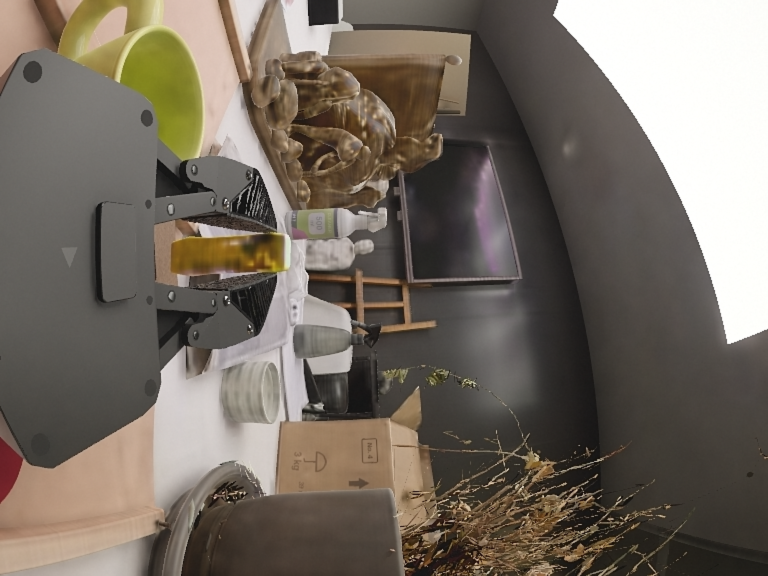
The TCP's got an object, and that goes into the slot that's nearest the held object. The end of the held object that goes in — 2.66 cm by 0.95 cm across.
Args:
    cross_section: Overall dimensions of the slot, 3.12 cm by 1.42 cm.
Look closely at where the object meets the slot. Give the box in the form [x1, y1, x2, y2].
[90, 160, 290, 360]
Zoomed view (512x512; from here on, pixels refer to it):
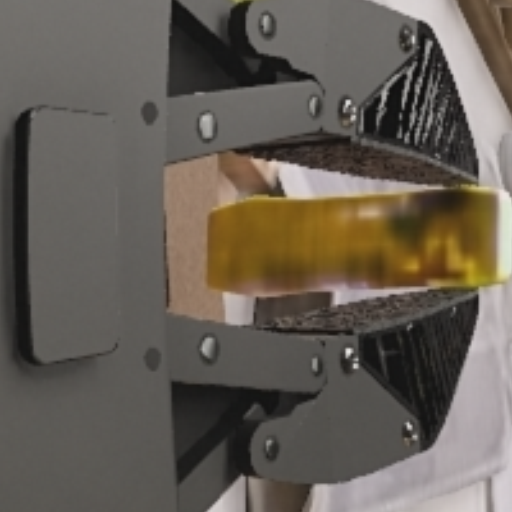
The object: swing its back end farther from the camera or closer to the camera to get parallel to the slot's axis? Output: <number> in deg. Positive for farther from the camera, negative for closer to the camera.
10.9
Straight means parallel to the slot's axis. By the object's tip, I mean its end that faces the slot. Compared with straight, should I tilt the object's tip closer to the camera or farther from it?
Closer to the camera.
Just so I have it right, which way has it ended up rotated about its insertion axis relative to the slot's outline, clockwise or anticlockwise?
Clockwise
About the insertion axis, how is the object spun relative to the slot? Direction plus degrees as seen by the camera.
CW 6.2°
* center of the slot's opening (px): (153, 257)
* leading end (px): (214, 250)
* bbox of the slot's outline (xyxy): [136, 202, 170, 315]
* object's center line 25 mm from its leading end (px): (279, 245)
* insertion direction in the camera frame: [-1.00, 0.04, -0.04]
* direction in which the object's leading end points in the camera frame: [-0.99, 0.00, 0.14]
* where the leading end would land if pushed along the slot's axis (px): (156, 255)
